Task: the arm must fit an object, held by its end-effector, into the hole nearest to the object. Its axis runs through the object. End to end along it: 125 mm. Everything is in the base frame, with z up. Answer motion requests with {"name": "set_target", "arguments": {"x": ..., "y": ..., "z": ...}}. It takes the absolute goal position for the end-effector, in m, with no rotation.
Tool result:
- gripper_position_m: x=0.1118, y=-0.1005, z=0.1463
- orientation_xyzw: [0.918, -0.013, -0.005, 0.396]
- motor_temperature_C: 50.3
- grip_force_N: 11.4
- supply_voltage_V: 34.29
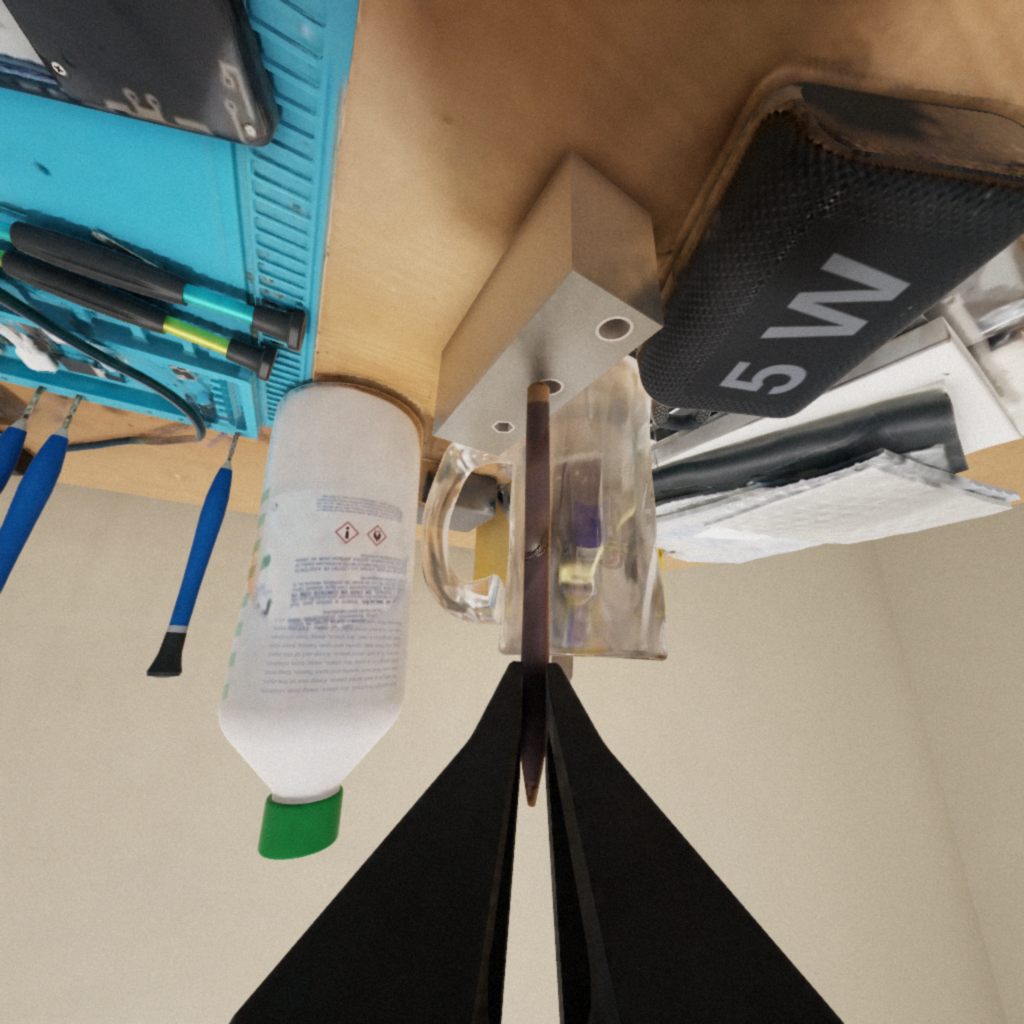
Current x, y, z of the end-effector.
x=0.1118, y=-0.1005, z=0.1463
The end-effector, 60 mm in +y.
{"name": "set_target", "arguments": {"x": 0.1118, "y": -0.0405, "z": 0.1463}}
